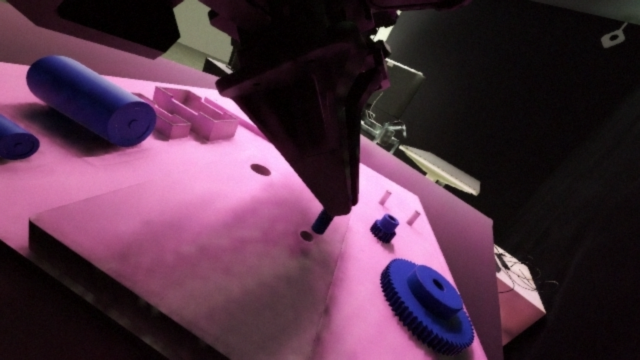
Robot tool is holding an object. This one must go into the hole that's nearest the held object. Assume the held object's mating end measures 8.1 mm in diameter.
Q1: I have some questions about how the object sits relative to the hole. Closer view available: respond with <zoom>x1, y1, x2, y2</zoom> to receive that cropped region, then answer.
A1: <zoom>260, 180, 360, 280</zoom>
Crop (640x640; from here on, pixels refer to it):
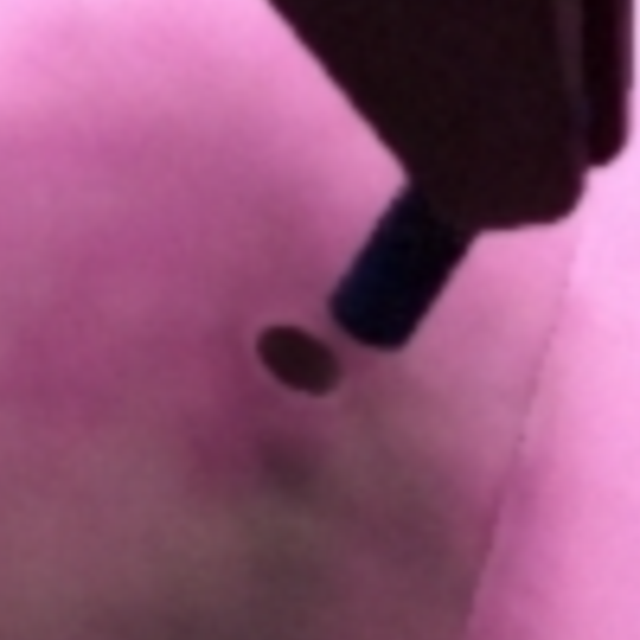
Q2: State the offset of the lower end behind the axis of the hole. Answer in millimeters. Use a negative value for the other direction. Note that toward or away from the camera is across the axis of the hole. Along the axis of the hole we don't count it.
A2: -3
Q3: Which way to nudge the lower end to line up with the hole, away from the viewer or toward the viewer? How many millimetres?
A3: 3 mm away
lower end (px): [368, 321]
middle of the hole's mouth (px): [301, 359]
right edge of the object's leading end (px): [406, 346]
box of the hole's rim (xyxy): [258, 325, 342, 394]
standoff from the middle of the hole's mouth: 9 mm
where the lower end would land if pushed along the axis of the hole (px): [322, 395]
